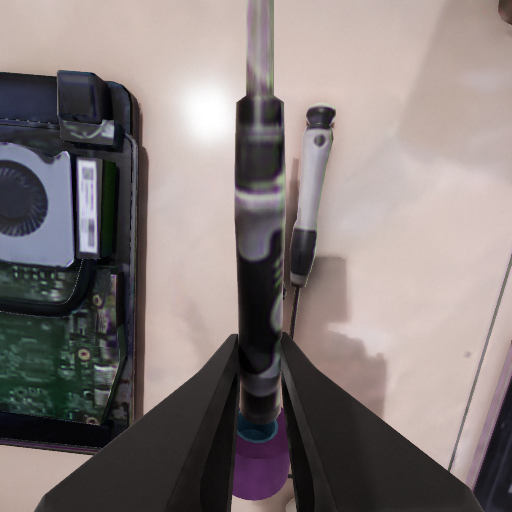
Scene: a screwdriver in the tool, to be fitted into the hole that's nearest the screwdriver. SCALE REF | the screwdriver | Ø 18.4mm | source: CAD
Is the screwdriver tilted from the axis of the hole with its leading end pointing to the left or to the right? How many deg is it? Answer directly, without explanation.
5.2° right

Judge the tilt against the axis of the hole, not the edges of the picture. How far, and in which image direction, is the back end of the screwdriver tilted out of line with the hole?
5.2° to the left

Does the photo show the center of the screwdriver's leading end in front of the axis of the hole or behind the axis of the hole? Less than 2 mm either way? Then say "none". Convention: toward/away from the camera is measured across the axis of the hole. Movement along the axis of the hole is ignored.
In front

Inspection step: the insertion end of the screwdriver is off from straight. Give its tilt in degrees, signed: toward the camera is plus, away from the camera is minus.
-16.7°
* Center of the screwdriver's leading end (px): (260, 406)
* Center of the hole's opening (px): (255, 423)
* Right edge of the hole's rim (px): (275, 427)
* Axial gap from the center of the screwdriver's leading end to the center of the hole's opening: 16.9 mm
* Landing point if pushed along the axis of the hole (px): (256, 438)
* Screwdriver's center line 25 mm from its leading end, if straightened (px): (267, 355)
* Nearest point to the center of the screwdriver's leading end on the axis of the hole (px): (259, 392)
